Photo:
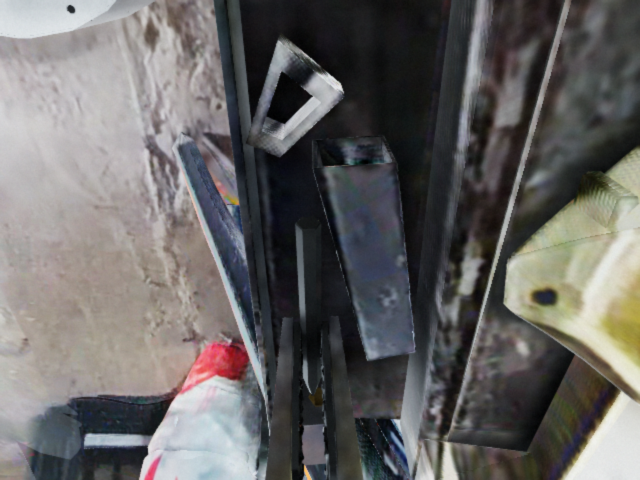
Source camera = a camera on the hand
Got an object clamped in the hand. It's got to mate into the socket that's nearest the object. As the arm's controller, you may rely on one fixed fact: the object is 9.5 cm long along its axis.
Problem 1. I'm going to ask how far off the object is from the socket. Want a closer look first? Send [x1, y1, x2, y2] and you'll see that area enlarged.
[260, 310, 380, 430]
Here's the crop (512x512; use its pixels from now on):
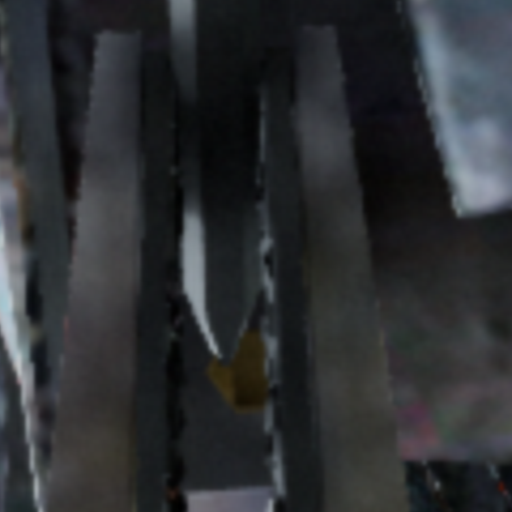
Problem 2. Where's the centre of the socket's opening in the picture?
(258, 368)
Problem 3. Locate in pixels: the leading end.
(225, 363)
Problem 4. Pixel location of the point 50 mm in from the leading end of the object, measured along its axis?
(217, 51)
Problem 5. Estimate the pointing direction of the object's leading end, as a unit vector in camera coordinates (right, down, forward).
[0.00, 0.78, 0.63]
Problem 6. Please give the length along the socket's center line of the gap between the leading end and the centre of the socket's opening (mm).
6.1 mm
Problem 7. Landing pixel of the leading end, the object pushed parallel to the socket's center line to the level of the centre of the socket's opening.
(225, 398)
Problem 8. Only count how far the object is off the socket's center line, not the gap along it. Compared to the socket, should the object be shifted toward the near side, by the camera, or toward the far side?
Toward the far side, 3.7 mm.
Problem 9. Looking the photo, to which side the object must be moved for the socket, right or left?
Right
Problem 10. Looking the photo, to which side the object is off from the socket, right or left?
Left
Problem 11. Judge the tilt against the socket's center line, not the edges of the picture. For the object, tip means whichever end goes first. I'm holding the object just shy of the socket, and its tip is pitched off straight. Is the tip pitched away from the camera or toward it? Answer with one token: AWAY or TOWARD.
AWAY
